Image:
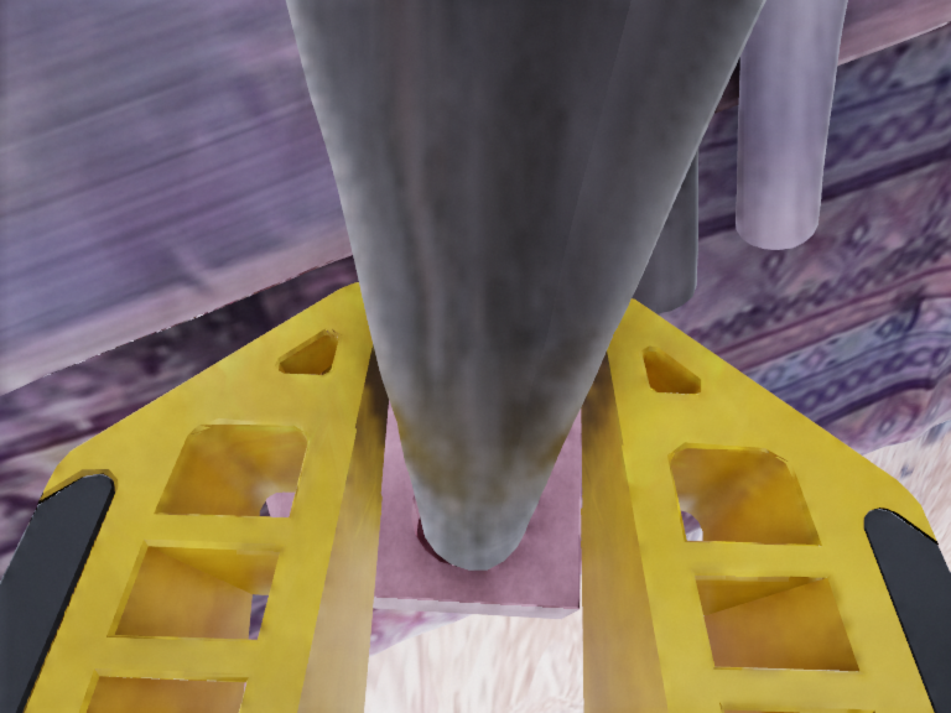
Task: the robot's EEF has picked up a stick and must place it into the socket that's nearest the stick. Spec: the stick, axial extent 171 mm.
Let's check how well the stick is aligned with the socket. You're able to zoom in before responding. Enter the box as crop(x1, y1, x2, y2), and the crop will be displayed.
crop(350, 400, 610, 660)
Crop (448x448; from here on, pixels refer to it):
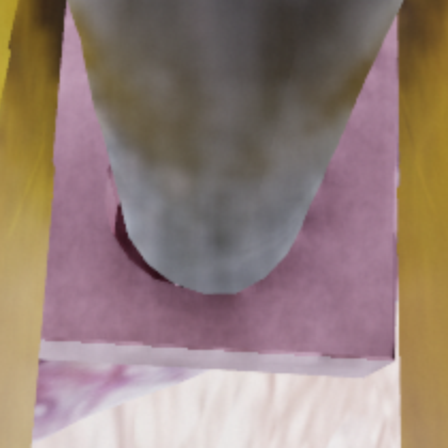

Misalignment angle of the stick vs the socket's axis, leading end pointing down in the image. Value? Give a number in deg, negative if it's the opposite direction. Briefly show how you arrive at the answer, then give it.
Leading end at (213, 201)
50 mm back along its center line: (221, 104)
If it were straight, that would be at (225, 103)
The difference has a component of 1.8 px down in the image
At about 10.97 px/mm, that's 1.8 / 10.97 = 0.2 mm
Its tail end leans asin(0.2 / 50) = 0° that way
Final answer: 0

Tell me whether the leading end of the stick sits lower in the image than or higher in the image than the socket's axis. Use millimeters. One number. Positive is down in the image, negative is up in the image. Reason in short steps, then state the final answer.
Leading end at (213, 201), socket at (195, 195)
Gap along the axis ≈ 13.6 mm
Pushed straight in, it lands at (211, 220)
Its miss has a component of 24.4 px down in the image
Scale that way ≈ 7.71 px/mm
Offset = 24.4 / 7.71 = 3.2 mm
Final answer: +3.2

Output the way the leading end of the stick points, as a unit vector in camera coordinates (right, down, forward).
[-0.02, 0.35, 0.94]

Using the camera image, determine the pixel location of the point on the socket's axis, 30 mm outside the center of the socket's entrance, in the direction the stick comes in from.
(197, 147)
